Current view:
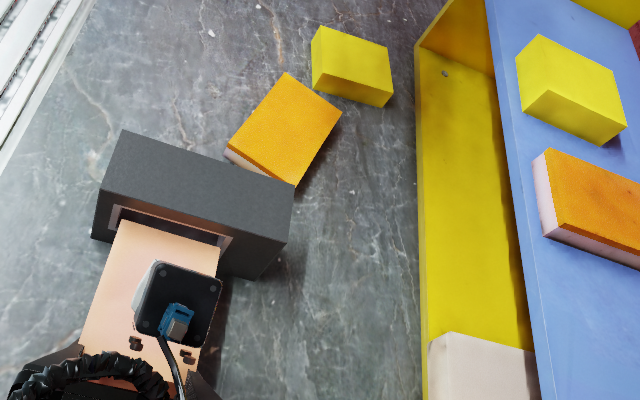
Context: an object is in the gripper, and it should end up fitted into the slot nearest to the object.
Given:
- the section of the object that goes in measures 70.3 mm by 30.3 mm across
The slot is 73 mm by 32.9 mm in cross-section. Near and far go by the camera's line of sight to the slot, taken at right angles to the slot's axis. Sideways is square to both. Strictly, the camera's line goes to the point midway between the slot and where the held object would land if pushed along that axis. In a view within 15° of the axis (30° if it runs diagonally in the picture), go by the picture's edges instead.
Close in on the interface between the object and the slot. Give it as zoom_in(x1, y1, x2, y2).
zoom_in(50, 110, 310, 370)
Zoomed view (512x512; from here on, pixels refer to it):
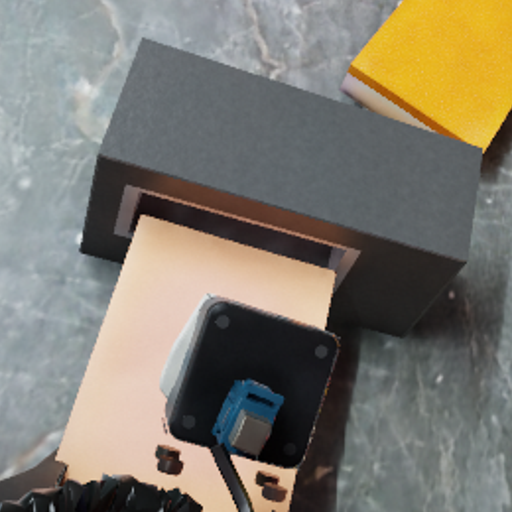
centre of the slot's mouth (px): (236, 242)
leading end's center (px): (232, 263)
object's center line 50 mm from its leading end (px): (197, 387)
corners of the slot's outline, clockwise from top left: (139, 190), (347, 250), (323, 288), (127, 234)
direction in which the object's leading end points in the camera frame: [0.06, -0.78, 0.62]
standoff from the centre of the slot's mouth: 3.4 mm
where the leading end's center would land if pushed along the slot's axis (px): (234, 255)
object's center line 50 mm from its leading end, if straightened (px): (196, 391)

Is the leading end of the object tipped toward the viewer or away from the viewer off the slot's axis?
away

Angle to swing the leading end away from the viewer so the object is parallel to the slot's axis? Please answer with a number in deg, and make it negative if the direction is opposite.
-4

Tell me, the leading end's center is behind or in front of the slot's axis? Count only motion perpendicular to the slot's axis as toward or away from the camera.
behind

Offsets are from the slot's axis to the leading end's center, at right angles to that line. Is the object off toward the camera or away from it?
away
